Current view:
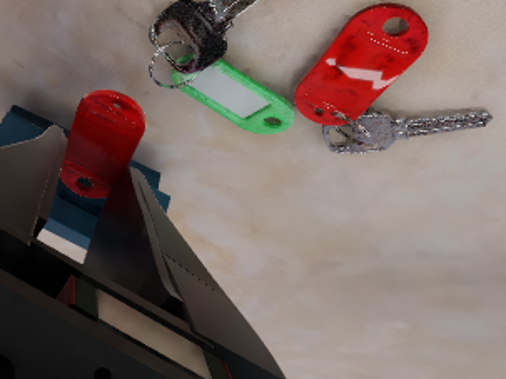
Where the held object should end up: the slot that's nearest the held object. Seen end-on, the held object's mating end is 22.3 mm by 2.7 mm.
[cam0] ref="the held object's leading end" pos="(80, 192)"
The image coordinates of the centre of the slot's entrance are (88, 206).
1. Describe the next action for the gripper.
Swing the held object's back end 21° down in the image, pivoting on its leading end. Move the held object 5.7 mm right and 2.3 mm down in the image. Then guide it straight in.
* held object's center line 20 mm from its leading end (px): (95, 157)
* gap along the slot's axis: 9.4 mm
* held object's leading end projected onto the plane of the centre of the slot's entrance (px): (73, 198)
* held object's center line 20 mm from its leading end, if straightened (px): (97, 177)
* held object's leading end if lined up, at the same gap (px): (95, 200)
